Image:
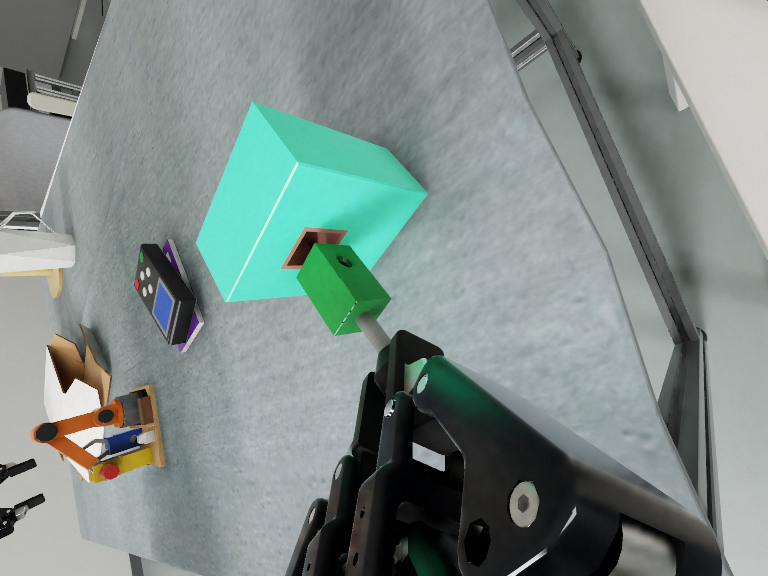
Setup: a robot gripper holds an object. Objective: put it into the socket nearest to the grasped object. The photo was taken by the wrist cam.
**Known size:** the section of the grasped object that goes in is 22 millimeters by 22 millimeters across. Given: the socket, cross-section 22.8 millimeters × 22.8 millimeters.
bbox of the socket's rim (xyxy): [286, 231, 342, 265]
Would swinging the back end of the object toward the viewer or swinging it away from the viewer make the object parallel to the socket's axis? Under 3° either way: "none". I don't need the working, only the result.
away
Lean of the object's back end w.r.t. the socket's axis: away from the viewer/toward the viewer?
toward
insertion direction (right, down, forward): [-0.54, -0.74, 0.40]
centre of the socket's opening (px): [314, 249]
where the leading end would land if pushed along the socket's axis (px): [314, 249]
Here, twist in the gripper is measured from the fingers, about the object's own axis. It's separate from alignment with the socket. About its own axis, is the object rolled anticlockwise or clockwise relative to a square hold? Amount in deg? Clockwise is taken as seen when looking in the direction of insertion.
0°
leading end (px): [323, 261]
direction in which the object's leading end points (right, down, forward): [-0.55, -0.69, 0.47]
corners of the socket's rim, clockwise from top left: [306, 231], [342, 233], [321, 265], [286, 265]
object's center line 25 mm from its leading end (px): [348, 296]
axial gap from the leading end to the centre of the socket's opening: 8.5 mm
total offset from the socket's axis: 0.3 mm
